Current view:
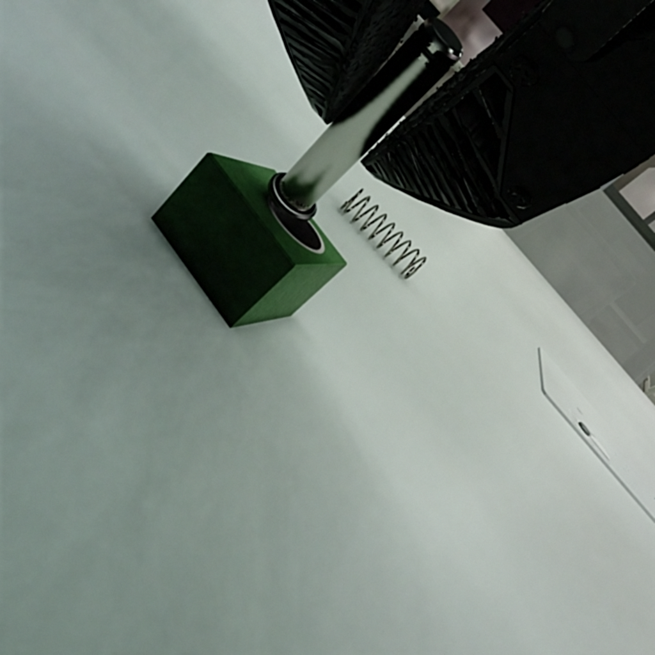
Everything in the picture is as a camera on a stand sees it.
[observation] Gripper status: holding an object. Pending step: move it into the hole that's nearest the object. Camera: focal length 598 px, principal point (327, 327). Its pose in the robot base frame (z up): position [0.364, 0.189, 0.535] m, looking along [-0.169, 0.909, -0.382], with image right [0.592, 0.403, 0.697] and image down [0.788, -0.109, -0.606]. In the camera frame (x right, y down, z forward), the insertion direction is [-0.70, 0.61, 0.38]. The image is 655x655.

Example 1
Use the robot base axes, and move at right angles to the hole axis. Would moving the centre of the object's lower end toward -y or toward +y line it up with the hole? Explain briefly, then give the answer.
Move to the right ≈ 5.8 mm, along [0.93, 0.36, 0.00]
Move further from the camera ≈ -0.5 mm, along [-0.36, 0.93, 0.00]
y: 5.8 × 0.36 + -0.5 × 0.93 = 1.6 mm
=> +y
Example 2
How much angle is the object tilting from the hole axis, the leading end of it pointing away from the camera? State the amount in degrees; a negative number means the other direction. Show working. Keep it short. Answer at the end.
If it were straight, the object would be seen about 73° from end-on
It's seen about 54° from end-on
Its back end leans 73 - 54 = 19° nearer to the camera, so its leading end points further from the camera
=> +19
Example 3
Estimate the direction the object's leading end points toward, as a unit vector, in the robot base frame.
[-0.12, 0.31, -0.94]
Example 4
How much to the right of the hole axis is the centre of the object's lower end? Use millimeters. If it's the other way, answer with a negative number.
-5.8
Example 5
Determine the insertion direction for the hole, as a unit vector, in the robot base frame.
[0.00, 0.00, -1.00]
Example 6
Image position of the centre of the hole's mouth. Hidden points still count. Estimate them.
(296, 224)
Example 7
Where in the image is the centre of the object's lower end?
(290, 199)
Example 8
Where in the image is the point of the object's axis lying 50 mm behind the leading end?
(421, 61)
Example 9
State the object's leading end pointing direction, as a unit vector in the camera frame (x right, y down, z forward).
[-0.60, 0.45, 0.66]
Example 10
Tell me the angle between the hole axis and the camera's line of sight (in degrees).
72°
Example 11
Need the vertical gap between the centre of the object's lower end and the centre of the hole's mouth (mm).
3.5 mm
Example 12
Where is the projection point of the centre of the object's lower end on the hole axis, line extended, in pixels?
(305, 215)
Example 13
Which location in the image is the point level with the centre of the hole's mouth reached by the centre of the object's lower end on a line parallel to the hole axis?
(282, 208)
